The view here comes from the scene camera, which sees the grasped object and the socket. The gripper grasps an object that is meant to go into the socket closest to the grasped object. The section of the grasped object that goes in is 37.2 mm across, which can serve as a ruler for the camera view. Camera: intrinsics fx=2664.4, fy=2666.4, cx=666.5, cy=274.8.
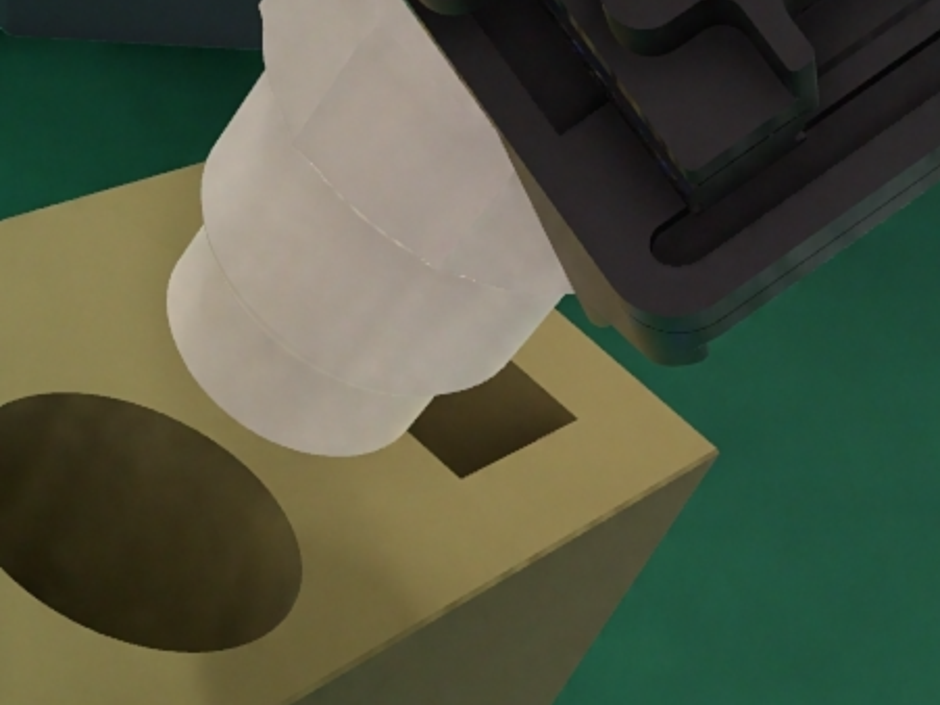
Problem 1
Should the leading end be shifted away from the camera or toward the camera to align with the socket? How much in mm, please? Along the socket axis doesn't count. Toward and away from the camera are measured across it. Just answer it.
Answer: Toward, 11.2 mm
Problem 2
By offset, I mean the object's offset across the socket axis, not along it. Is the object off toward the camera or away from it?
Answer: away
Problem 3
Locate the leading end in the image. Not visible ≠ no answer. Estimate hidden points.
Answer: [294, 343]
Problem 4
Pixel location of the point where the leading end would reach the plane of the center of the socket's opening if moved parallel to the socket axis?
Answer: [215, 488]
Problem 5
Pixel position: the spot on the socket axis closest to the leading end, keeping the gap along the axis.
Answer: [213, 368]
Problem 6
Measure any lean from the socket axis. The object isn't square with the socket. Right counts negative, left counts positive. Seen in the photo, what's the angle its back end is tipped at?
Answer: -6°
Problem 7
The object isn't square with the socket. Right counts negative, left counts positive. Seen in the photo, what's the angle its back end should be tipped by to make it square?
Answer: 6°
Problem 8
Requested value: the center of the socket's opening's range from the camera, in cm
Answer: 28.9 cm
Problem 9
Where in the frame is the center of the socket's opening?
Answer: [133, 517]
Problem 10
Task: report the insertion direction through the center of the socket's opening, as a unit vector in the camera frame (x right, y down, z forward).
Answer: [-0.47, 0.75, 0.46]
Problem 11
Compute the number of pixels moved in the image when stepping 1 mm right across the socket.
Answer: 9.5
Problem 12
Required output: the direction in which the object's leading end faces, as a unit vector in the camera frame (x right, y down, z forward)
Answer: [-0.53, 0.60, 0.60]
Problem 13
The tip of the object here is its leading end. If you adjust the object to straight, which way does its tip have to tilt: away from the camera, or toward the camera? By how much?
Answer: Toward the camera, 10 degrees
